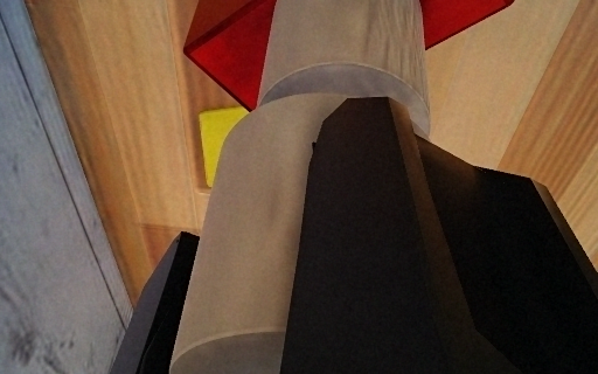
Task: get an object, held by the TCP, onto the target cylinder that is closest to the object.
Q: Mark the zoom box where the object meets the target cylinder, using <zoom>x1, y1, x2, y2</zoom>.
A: <zoom>220, 0, 590, 370</zoom>
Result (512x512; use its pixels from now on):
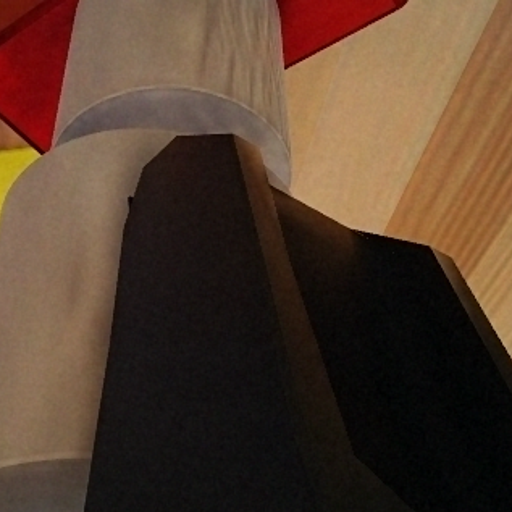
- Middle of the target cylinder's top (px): (168, 184)
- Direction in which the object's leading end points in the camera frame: [0.09, -0.77, 0.64]
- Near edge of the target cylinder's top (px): (174, 88)
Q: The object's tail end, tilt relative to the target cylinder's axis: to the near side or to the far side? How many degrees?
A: Near side, 1.0 deg
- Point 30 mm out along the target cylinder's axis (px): (157, 417)
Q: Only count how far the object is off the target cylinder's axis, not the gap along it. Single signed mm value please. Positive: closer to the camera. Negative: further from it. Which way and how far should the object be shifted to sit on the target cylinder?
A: -9.9
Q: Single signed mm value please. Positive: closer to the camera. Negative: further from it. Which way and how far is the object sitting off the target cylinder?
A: 9.9
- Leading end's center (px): (150, 239)
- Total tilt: 1.1 deg
